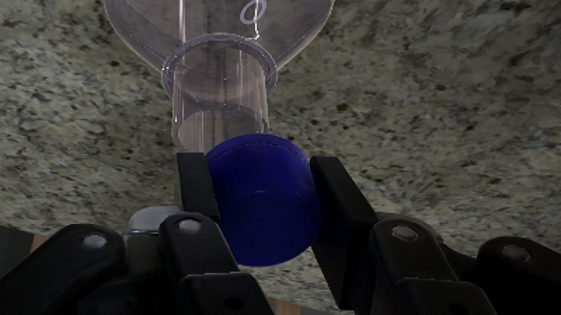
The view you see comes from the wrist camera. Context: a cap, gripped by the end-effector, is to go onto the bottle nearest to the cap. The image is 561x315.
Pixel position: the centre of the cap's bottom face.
[252, 177]
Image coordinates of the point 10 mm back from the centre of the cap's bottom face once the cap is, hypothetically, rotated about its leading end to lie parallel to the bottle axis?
[254, 209]
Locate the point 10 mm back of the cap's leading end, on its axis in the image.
[257, 204]
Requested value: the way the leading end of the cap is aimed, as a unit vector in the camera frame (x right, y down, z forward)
[0.02, -0.59, 0.81]
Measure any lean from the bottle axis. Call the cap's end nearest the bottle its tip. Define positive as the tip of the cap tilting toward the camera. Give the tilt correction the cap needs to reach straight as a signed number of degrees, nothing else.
12.1
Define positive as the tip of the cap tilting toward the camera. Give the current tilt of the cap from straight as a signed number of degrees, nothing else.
-12.1
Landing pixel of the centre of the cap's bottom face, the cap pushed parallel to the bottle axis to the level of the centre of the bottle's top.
[251, 158]
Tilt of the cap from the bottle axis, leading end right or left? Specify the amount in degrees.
4.6° left
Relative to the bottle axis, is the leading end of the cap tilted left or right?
left
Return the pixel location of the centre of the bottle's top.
[220, 135]
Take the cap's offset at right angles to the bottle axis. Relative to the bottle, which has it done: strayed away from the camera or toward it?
away
